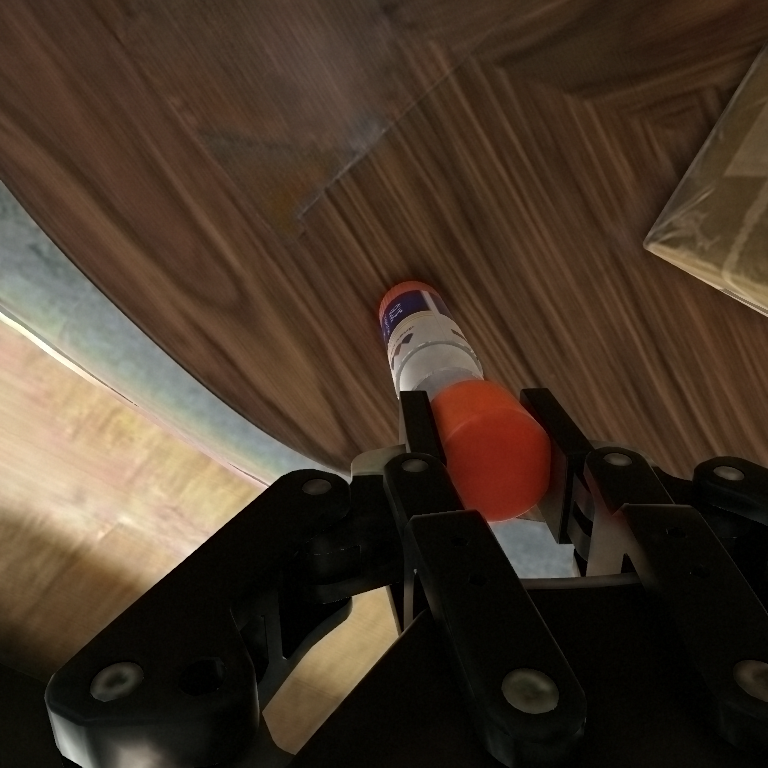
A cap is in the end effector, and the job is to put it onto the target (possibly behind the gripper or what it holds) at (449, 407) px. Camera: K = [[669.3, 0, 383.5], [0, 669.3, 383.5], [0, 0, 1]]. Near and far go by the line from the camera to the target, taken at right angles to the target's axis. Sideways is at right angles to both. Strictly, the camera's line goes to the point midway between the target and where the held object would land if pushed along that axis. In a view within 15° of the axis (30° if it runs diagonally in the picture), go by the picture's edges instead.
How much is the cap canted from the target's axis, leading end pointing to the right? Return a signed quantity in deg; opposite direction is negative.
-3
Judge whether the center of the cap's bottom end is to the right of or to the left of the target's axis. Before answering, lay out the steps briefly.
Leading end at [472, 430], target at [449, 407]
Gap along the axis ≈ 14.2 mm
Pushed straight on, it lands at [462, 408]
Its miss has a component of 11.5 px to the right
Scale that way ≈ 3.68 px/mm
Offset = 11.5 / 3.68 = 3.1 mm
So: right
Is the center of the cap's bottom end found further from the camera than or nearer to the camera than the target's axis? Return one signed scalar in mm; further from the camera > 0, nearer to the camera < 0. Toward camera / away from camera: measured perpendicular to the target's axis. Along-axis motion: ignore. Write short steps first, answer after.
Leading end at [472, 430], target at [449, 407]
Gap along the axis ≈ 14.2 mm
Pushed straight on, it lands at [462, 408]
Its miss has a component of 5.6 px further from the camera
Scale that way ≈ 3.32 px/mm
Offset = 5.6 / 3.32 = 1.7 mm
So: 1.7
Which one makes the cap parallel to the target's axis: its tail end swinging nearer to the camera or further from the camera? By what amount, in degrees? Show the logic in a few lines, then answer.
If it were straight, the cap would be seen about 28° from end-on
It's seen about 22° from end-on
Its tail end leans 28 - 22 = 6° nearer to the camera, so its leading end points further from the camera
So: further, 6 degrees
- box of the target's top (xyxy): [406, 366, 492, 446]
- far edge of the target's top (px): [464, 443]
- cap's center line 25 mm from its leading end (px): [495, 467]
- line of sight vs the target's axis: 25 degrees
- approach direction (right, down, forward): [-0.07, -0.36, 0.93]
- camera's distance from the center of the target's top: 18.3 cm
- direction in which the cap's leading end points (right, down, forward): [-0.08, -0.25, 0.96]
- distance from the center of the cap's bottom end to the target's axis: 3.6 mm
